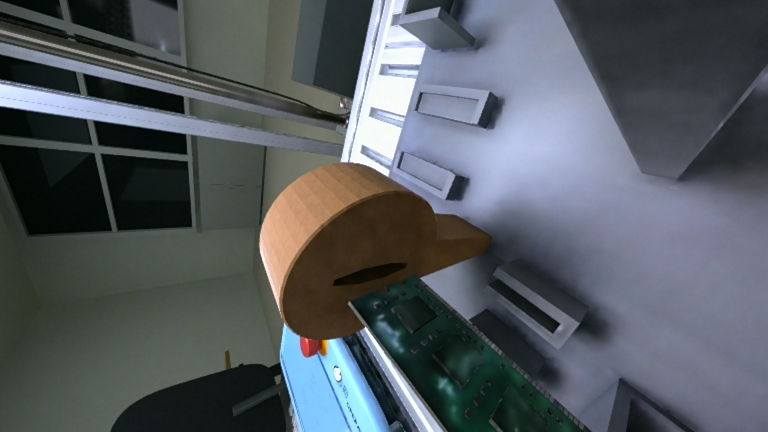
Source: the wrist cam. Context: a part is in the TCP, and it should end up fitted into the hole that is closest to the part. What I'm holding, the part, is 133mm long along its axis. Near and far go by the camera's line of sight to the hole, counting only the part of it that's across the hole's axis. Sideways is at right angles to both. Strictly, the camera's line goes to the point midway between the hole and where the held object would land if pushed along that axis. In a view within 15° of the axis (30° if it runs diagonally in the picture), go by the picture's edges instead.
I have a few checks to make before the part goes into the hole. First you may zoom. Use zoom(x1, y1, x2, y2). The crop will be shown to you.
zoom(250, 132, 550, 432)
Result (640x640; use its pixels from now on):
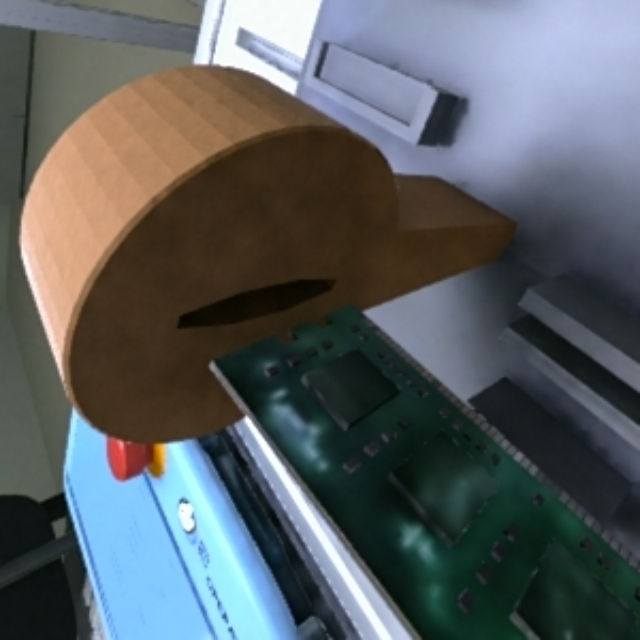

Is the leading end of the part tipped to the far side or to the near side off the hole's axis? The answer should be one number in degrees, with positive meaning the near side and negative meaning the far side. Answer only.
+4.4

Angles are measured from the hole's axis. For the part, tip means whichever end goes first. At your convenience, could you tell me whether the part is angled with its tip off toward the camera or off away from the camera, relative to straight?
Toward

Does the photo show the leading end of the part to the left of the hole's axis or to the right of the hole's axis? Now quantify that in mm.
0 mm

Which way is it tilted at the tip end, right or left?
left

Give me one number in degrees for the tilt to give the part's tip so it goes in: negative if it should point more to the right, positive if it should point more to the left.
-3.1°

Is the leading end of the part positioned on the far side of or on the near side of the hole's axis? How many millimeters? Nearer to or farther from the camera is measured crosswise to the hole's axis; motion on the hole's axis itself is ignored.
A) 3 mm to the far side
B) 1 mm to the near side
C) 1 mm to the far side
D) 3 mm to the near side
D

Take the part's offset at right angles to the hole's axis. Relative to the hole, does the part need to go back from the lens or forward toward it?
Back from the lens, 3 mm.

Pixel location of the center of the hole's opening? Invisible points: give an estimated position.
(266, 301)

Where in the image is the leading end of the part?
(290, 330)

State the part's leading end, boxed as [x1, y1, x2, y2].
[209, 302, 351, 366]

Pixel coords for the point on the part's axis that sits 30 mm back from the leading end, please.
(461, 509)

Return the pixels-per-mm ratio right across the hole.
6.0

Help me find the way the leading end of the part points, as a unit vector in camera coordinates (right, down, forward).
[-0.63, -0.48, 0.61]

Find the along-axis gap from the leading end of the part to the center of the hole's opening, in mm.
9 mm

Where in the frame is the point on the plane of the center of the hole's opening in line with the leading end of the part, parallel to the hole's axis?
(258, 292)
